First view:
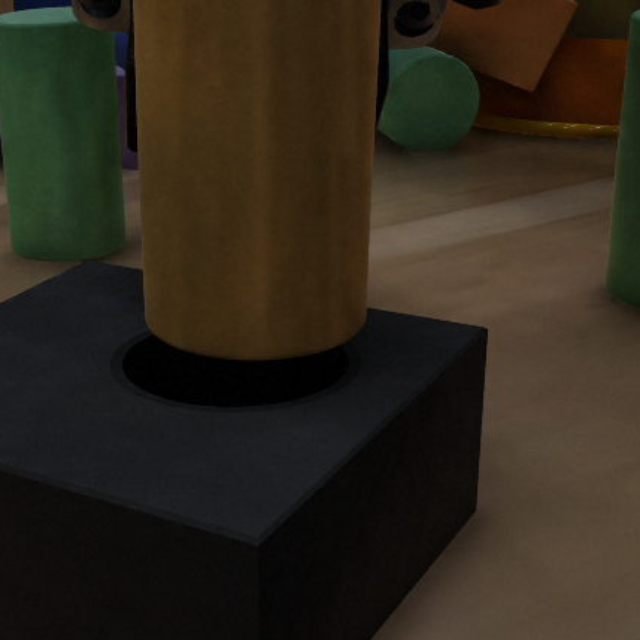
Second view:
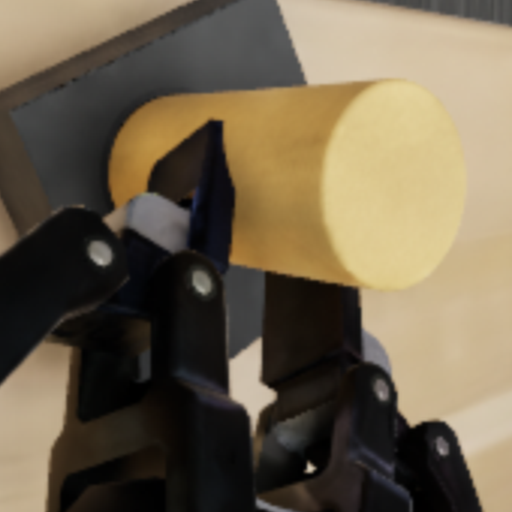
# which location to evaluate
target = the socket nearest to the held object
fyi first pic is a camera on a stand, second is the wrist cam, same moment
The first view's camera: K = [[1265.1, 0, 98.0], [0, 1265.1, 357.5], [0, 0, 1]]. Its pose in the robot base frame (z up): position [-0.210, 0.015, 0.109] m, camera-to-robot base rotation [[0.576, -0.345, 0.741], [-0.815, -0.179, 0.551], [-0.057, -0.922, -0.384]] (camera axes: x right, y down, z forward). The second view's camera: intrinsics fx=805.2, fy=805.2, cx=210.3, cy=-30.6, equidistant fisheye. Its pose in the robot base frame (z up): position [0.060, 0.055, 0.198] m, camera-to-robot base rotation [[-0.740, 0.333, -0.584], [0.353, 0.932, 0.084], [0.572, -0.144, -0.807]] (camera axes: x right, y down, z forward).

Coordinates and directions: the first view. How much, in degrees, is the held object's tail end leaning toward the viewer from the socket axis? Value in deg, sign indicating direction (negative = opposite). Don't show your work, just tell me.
1
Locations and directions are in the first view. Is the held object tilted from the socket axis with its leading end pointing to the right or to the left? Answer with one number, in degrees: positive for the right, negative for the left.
0
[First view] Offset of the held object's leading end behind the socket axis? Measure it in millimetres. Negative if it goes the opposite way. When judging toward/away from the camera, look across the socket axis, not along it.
2.4
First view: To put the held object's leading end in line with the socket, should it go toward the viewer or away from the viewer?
toward
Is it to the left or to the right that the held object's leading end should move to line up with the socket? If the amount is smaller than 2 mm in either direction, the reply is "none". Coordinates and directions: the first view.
left
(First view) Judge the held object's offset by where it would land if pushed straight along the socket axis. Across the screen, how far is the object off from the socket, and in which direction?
3.5 mm to the right
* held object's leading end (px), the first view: (254, 318)
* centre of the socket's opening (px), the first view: (234, 359)
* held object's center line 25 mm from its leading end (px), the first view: (254, 178)
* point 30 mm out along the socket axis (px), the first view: (231, 192)
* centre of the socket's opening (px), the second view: (175, 169)
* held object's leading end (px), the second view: (175, 171)
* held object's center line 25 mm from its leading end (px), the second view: (236, 176)
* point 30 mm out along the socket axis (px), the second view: (246, 177)
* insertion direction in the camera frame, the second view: [-0.57, 0.14, 0.81]
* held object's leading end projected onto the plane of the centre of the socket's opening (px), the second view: (161, 169)
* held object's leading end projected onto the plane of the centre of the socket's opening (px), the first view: (254, 354)
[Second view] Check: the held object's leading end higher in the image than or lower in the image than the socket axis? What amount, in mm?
lower, 0.5 mm
